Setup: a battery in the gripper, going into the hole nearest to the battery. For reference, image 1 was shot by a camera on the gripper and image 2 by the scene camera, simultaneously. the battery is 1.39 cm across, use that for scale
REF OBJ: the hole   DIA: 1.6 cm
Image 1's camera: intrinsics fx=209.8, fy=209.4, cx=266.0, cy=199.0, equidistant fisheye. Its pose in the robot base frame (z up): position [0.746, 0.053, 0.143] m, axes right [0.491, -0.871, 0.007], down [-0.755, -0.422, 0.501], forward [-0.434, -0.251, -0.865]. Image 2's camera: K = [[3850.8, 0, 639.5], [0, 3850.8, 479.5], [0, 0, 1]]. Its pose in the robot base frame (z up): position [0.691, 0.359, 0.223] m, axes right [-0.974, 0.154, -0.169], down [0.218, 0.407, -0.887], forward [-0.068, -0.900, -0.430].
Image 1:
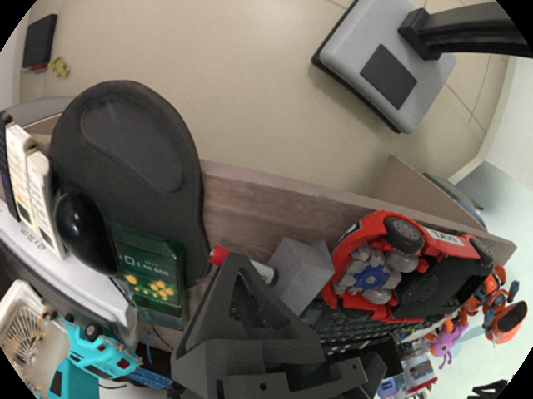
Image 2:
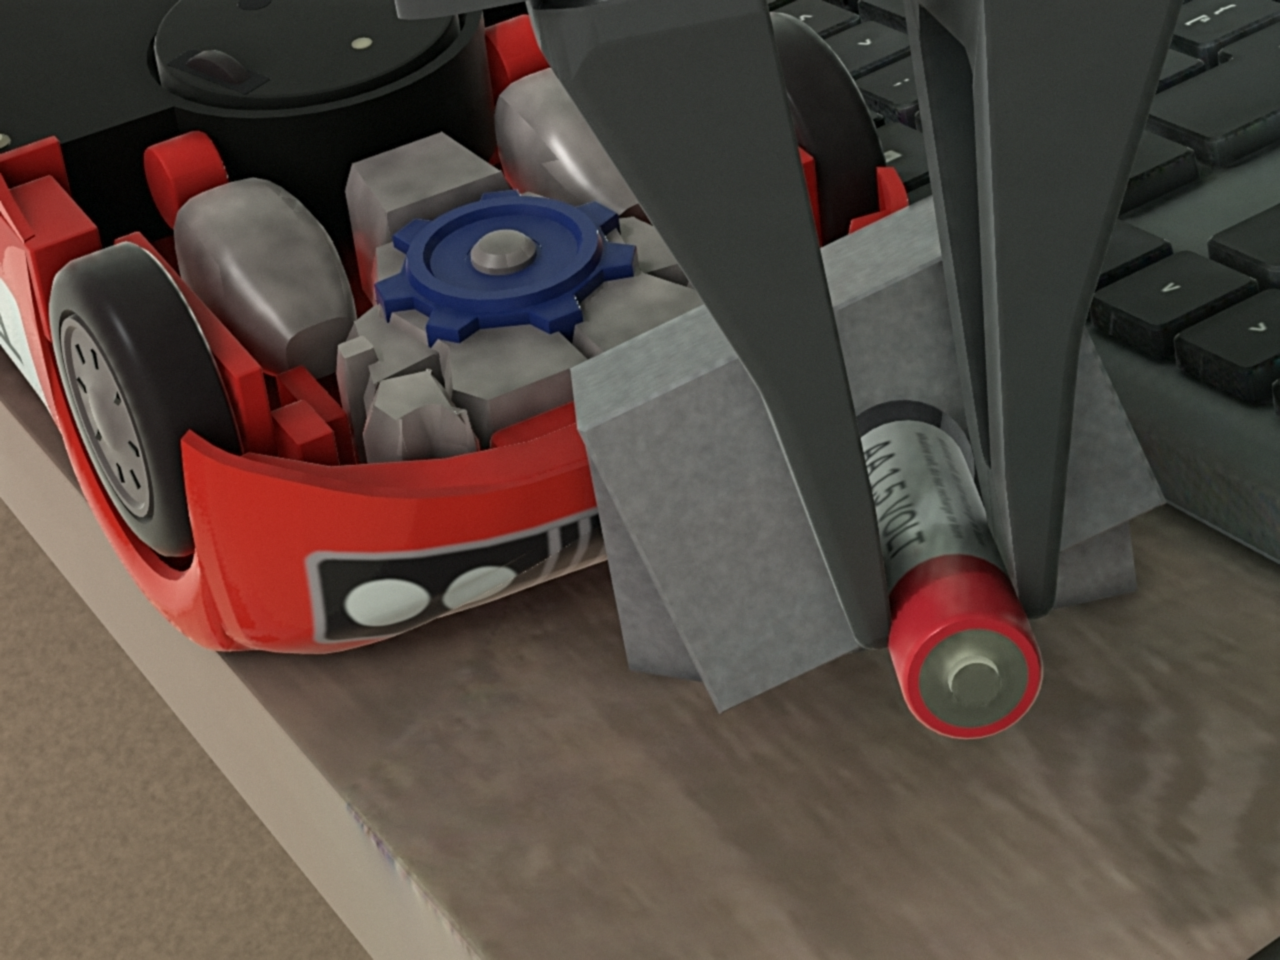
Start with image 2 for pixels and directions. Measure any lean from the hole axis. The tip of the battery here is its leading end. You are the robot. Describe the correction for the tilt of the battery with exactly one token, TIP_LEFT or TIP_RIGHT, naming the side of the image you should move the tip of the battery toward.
TIP_RIGHT
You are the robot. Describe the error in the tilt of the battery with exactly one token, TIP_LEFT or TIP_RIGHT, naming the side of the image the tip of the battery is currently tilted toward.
TIP_LEFT
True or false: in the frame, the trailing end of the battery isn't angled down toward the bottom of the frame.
False
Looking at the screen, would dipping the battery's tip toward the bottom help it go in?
Yes
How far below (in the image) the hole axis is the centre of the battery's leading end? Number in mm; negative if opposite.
0
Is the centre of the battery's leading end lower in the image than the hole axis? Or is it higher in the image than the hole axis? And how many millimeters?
0 mm
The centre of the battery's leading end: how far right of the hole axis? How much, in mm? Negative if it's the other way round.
0
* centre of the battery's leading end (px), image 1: (269, 276)
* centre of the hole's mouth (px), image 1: (272, 277)
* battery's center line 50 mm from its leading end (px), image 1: (210, 252)
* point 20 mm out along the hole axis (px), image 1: (251, 272)
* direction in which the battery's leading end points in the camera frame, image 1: [0.83, 0.47, 0.30]
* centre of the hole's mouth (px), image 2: (901, 471)
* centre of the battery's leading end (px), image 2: (902, 477)
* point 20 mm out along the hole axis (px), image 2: (922, 514)
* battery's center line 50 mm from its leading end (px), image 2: (975, 684)
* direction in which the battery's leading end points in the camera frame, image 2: [-0.08, -0.40, 0.91]
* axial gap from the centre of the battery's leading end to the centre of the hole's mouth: 4 mm
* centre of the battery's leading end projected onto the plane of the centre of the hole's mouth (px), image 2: (899, 469)
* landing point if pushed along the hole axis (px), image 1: (272, 277)
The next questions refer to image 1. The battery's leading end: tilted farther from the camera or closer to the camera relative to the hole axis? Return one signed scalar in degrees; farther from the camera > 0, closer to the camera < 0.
-7
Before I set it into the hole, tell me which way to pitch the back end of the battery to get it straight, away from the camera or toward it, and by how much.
Toward the camera by 7°
